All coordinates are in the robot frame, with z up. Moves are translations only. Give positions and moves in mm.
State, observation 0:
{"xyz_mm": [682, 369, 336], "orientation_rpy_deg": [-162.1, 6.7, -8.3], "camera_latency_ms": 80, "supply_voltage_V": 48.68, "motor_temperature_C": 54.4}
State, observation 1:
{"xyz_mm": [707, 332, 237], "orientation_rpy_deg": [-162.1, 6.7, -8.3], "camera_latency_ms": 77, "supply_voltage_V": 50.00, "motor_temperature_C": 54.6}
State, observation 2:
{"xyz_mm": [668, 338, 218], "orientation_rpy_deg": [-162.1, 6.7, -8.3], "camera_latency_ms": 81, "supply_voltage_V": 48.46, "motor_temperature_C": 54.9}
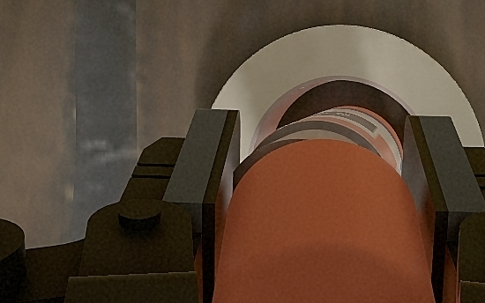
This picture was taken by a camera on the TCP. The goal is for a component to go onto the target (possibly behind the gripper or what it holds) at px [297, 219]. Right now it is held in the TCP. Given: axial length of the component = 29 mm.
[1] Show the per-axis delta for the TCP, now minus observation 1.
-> [-39, 6, -19]

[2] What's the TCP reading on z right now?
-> 218
